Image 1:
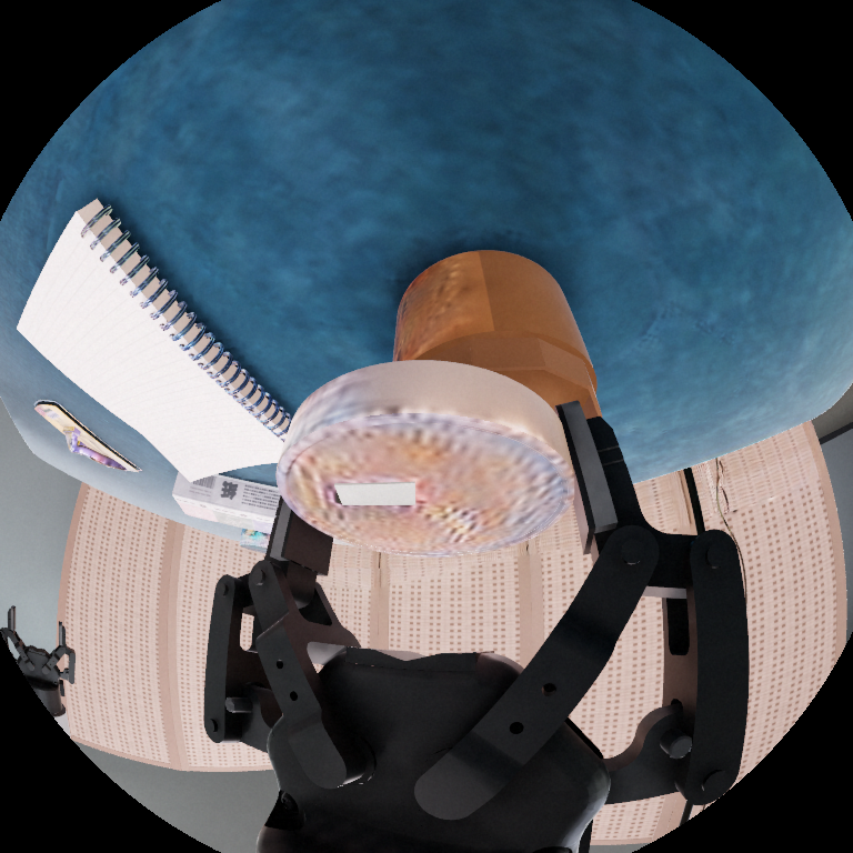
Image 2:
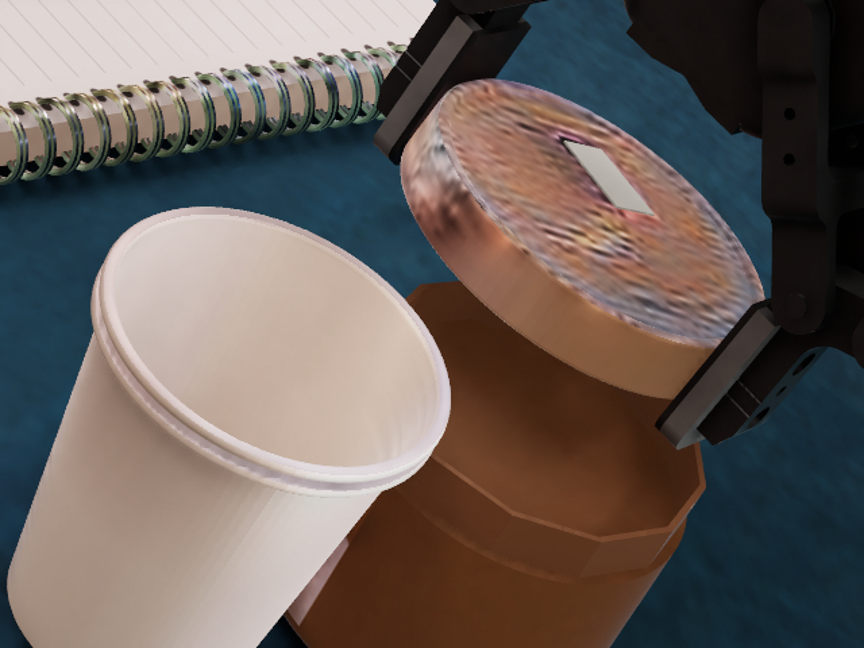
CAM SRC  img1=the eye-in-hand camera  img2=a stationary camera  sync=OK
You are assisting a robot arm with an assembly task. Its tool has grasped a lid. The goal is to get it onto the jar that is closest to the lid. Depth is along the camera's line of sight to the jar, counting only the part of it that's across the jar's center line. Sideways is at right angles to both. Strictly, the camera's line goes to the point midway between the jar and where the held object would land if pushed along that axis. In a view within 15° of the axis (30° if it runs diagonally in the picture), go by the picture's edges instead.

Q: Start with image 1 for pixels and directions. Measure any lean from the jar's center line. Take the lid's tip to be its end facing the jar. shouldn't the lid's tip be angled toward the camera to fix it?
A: yes

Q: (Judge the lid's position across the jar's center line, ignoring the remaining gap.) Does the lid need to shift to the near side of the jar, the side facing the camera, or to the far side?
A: far

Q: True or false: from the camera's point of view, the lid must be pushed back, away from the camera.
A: True

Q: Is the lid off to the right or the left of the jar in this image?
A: The left

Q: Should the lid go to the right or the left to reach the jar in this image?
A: The right

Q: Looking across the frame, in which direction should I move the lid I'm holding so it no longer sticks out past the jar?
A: To the right.
